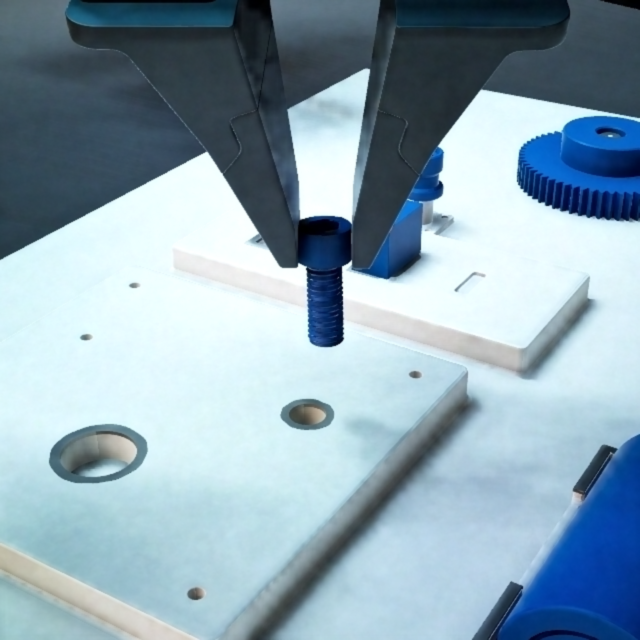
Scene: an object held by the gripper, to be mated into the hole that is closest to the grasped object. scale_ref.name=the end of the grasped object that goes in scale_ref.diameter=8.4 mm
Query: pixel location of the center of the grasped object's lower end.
(326, 339)
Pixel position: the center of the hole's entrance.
(307, 414)
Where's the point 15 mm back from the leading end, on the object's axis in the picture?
(324, 279)
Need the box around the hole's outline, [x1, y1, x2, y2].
[289, 403, 326, 424]
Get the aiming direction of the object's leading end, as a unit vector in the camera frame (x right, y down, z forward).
[0.02, 0.90, 0.43]
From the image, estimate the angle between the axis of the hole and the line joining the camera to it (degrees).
55 degrees
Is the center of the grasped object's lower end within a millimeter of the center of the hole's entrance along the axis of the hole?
no
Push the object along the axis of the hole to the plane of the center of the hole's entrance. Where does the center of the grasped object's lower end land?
(325, 407)
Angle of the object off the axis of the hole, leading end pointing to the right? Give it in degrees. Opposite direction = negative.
1
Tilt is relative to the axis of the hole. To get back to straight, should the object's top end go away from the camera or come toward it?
Toward
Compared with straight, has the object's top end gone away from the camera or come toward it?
Away
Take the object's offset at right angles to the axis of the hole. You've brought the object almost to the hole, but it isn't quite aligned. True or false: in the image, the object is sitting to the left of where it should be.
False
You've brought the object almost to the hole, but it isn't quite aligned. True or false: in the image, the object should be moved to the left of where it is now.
True
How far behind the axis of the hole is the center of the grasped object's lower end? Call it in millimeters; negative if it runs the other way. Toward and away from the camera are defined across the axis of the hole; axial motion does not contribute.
3
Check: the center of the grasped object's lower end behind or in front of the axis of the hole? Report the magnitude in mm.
behind, 3 mm
